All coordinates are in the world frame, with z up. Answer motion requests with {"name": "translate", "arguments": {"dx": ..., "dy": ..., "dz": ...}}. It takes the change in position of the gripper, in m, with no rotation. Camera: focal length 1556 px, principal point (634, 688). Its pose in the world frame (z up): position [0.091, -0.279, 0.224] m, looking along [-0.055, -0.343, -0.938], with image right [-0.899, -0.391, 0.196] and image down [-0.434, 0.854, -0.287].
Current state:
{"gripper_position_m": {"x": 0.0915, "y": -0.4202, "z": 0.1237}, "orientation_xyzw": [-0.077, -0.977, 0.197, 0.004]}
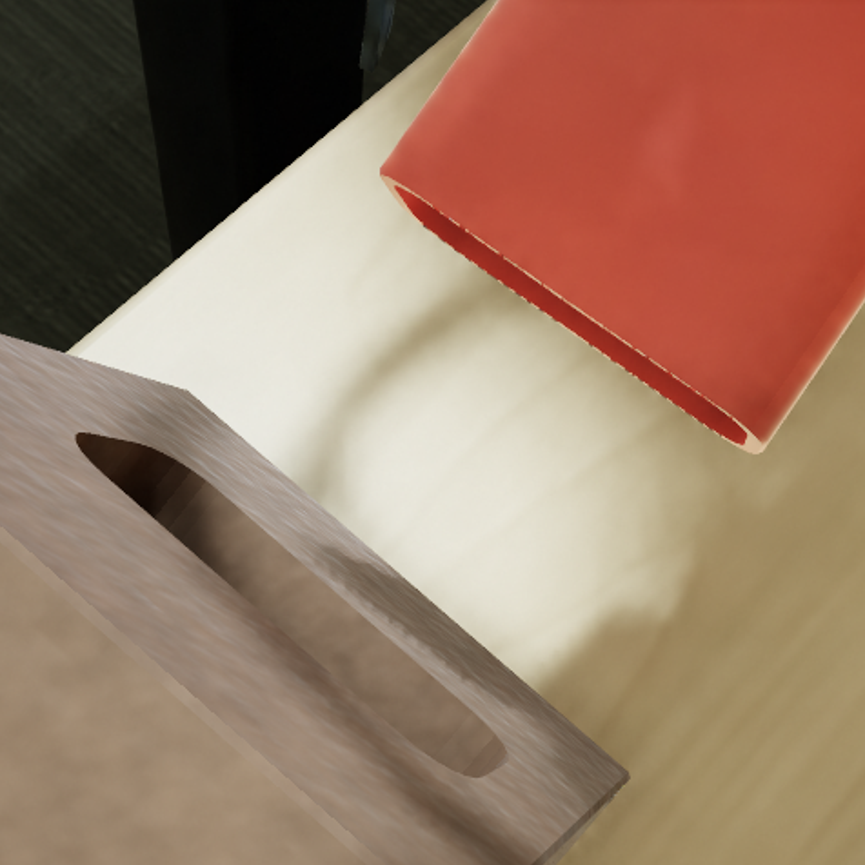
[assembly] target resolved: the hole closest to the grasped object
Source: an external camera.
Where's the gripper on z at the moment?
0.1237 m
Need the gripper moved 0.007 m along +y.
{"name": "translate", "arguments": {"dx": 0.0000, "dy": 0.0070, "dz": 0.0000}}
